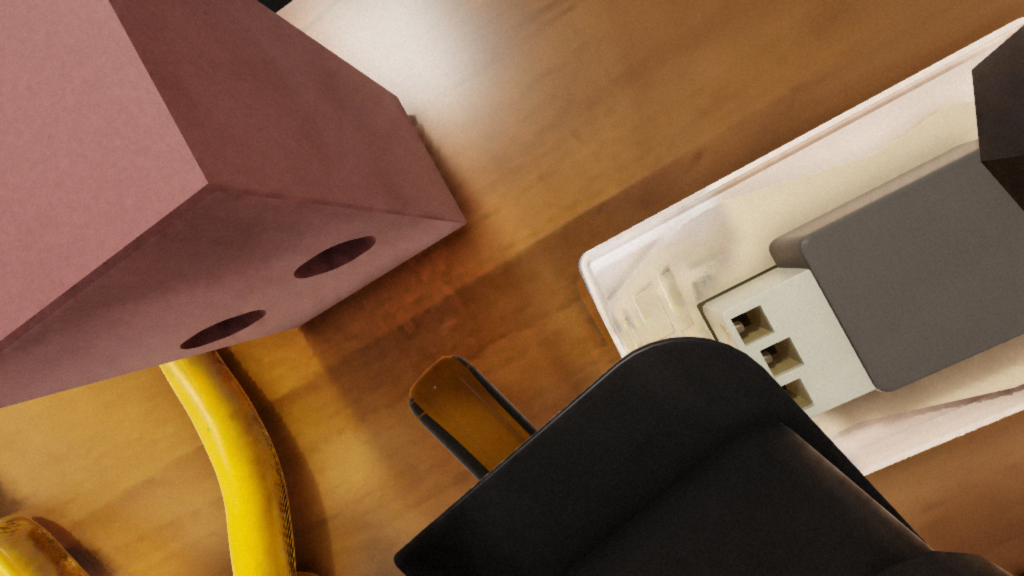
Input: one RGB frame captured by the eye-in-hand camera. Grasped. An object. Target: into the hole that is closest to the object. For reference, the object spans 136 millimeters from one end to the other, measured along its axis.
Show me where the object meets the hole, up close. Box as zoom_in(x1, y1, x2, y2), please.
zoom_in(250, 100, 700, 550)
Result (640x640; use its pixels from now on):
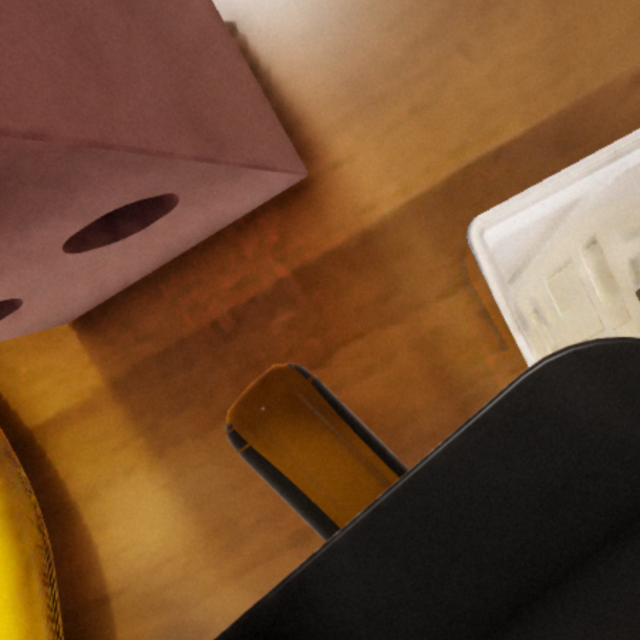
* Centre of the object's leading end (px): (248, 385)
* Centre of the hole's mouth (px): (123, 224)
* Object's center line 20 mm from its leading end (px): (340, 477)
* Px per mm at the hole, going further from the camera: 1.7
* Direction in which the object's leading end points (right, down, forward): [-0.69, -0.72, -0.07]
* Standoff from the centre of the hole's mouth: 30.0 mm
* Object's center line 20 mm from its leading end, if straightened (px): (312, 501)
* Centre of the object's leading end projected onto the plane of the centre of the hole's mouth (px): (153, 212)
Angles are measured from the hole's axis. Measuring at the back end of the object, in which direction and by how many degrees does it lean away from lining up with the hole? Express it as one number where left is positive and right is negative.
-16°
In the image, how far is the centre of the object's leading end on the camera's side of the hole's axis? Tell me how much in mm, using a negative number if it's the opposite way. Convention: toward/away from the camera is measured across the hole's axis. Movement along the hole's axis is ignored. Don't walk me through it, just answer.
-1.5
